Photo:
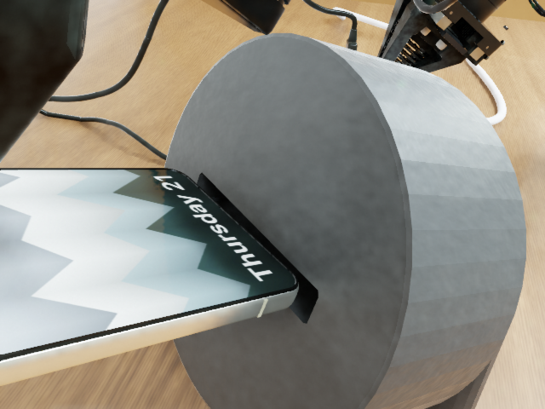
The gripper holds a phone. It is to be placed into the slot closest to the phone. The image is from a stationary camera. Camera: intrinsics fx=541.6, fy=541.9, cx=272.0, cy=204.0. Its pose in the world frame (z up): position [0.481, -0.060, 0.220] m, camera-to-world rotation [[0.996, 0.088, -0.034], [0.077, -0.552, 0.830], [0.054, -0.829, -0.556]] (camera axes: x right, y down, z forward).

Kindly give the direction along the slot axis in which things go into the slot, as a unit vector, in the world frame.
[0.76, 0.56, -0.32]

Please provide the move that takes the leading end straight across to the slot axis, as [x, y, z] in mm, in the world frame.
[0.1, -1.6, -2.6]

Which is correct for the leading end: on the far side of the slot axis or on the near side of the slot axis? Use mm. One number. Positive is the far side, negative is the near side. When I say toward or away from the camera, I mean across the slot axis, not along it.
-0.3

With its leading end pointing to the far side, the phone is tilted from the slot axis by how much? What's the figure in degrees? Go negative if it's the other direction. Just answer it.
7

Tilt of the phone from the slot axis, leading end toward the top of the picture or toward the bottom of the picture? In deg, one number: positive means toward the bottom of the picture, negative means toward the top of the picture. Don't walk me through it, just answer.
-4

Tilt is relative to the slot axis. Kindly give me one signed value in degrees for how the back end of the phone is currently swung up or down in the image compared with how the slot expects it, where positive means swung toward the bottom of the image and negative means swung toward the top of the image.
+4°

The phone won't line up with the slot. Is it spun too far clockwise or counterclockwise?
It's spun 2° too far clockwise.

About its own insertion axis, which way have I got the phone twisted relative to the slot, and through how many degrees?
Clockwise, through 2 degrees.

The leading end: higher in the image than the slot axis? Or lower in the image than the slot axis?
Higher

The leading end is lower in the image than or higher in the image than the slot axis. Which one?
Higher

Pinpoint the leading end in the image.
[235, 229]

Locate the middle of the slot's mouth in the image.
[246, 238]

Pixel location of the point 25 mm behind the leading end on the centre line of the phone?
[171, 235]

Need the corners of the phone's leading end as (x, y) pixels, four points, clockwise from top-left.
[185, 171], [304, 279], [295, 299], [179, 188]

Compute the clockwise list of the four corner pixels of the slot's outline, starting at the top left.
[200, 171], [320, 292], [305, 325], [192, 198]

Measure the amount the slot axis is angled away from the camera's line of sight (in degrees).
54°

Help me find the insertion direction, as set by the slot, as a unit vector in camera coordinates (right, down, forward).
[0.78, 0.02, 0.62]

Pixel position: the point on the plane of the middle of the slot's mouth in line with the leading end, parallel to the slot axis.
[246, 229]
